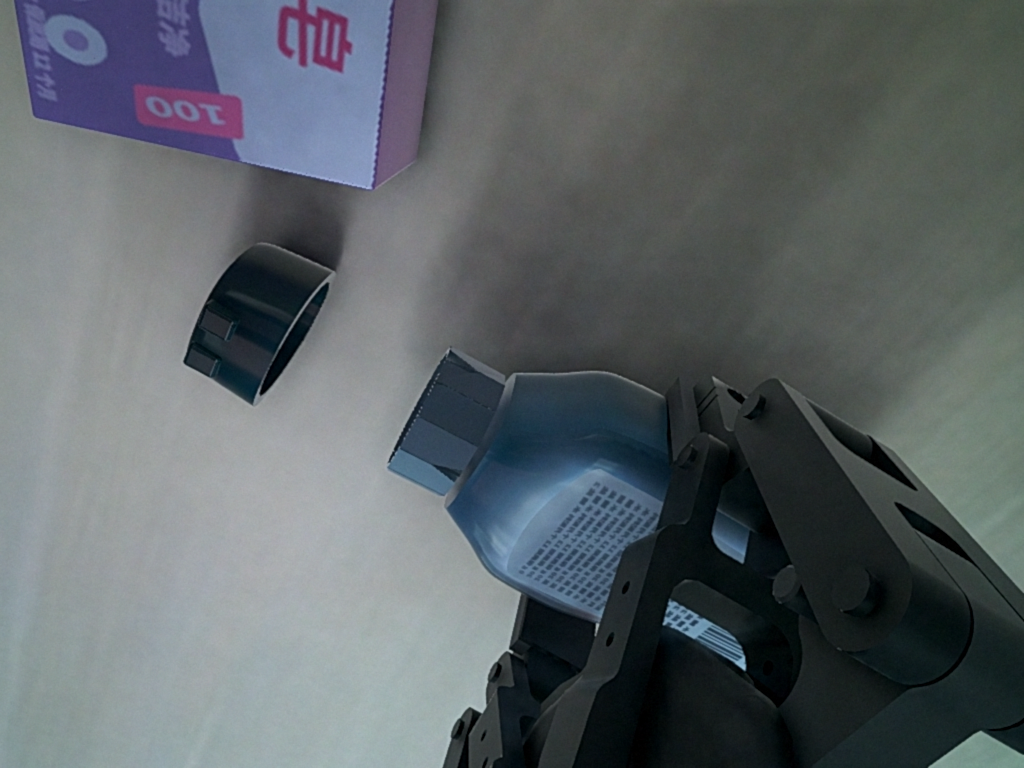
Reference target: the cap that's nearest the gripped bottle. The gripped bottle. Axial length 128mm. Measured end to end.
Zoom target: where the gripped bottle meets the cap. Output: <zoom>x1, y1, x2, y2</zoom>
<zoom>150, 180, 720, 750</zoom>
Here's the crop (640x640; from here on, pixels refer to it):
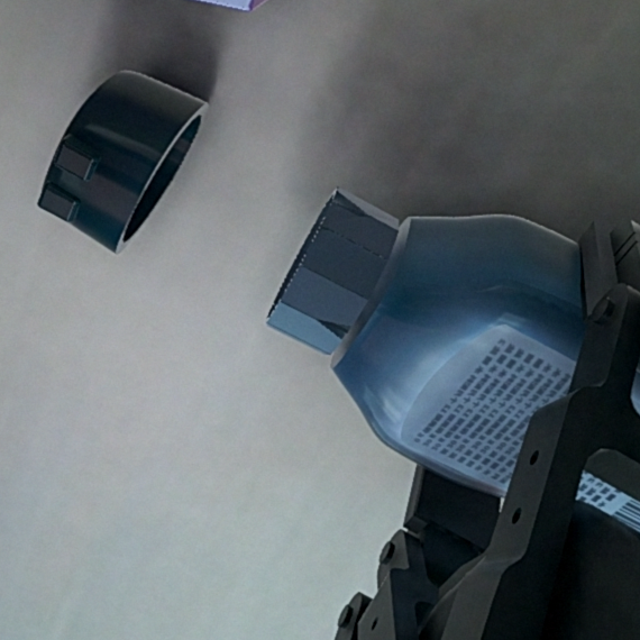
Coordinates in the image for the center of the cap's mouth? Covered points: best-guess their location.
[163, 178]
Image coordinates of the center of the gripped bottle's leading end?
[300, 254]
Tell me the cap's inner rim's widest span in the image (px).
148 px
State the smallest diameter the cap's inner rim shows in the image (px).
18 px
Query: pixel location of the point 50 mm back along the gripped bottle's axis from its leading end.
[486, 354]
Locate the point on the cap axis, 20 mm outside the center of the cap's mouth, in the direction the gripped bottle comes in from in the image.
[239, 220]
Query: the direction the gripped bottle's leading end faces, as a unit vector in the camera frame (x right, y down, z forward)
[-0.86, -0.48, -0.16]
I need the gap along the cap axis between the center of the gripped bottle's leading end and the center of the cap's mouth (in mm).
35 mm
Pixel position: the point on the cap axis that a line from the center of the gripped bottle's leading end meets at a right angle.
[295, 251]
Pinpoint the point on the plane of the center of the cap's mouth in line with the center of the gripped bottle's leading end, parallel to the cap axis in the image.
[156, 174]
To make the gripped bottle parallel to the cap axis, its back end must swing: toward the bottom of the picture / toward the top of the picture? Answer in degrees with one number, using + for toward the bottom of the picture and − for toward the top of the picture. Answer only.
1
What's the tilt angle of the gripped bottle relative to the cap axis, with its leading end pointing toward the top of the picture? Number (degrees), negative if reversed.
-1
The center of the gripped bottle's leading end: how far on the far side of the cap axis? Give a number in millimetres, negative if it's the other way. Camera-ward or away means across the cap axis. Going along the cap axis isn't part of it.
-13
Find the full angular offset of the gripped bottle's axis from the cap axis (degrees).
3 degrees
